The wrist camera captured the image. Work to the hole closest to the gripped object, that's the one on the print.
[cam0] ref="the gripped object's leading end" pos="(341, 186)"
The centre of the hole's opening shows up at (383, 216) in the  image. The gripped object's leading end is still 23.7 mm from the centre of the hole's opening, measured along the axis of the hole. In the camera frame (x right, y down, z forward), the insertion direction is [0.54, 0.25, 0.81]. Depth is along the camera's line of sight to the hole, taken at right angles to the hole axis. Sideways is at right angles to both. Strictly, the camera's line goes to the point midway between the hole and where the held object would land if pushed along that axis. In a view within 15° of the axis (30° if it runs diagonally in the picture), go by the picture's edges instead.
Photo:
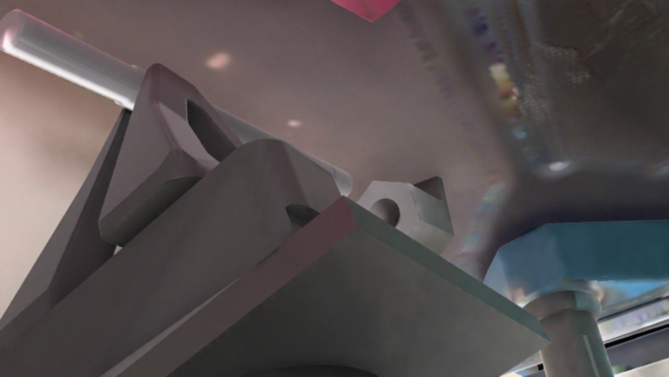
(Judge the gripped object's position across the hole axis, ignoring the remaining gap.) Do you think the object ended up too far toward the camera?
No
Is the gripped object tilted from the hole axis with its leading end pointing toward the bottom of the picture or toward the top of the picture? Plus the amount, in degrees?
0°
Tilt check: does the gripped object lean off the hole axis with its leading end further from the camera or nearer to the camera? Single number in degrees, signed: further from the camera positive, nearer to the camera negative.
1
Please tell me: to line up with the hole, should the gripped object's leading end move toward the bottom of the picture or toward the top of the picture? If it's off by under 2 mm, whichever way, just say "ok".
down
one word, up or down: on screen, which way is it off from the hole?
up
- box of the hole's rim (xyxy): [367, 198, 400, 234]
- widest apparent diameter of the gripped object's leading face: 29 px
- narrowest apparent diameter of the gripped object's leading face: 24 px
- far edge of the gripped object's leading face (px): (330, 181)
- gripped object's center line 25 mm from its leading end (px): (302, 168)
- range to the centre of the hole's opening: 28.6 cm
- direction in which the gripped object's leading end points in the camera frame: [0.53, 0.24, 0.81]
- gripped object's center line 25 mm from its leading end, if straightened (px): (302, 167)
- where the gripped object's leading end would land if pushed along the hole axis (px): (372, 201)
